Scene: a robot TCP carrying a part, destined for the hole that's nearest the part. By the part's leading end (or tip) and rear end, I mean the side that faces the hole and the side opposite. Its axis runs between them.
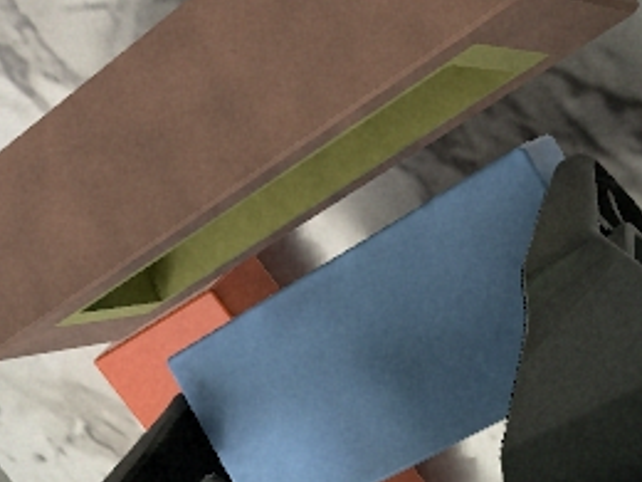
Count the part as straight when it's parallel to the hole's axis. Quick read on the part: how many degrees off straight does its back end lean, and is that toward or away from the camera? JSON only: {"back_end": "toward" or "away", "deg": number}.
{"back_end": "away", "deg": 9.5}
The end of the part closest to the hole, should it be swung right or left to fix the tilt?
It should be swung right.
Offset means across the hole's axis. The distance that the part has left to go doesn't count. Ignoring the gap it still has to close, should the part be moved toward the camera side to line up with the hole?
Yes
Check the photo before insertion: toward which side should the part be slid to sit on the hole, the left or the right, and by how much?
The left, 5 mm
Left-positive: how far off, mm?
-5 mm
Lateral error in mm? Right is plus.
5 mm
